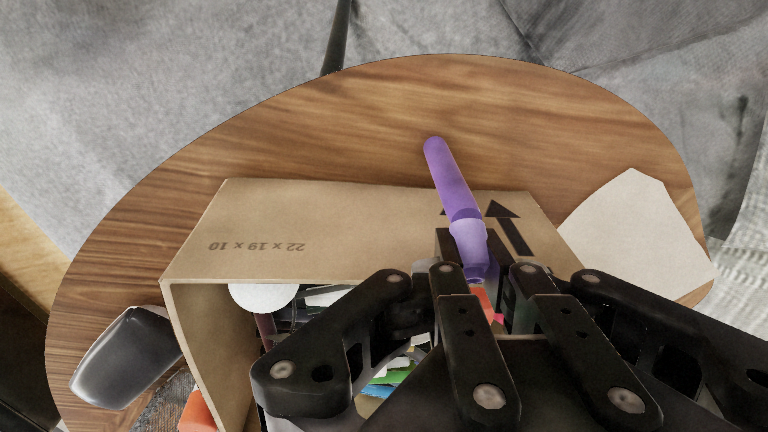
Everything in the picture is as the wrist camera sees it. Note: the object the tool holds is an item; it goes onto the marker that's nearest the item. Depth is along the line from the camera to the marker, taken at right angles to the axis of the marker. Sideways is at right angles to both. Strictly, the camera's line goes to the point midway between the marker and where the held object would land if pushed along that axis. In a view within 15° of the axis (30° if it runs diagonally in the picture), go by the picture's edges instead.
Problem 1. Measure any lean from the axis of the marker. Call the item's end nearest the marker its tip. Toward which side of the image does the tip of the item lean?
Right

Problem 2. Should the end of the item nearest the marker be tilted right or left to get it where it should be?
left

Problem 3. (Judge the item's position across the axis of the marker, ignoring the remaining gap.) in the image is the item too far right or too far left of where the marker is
too far left

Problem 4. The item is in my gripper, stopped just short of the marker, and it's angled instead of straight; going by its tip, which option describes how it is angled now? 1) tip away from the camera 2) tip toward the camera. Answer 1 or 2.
2

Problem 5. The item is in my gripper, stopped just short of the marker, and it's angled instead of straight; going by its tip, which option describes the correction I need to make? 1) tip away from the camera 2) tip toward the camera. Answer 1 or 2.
1

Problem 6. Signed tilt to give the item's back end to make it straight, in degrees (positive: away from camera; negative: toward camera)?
-25°

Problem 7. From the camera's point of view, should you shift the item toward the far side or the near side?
The far side
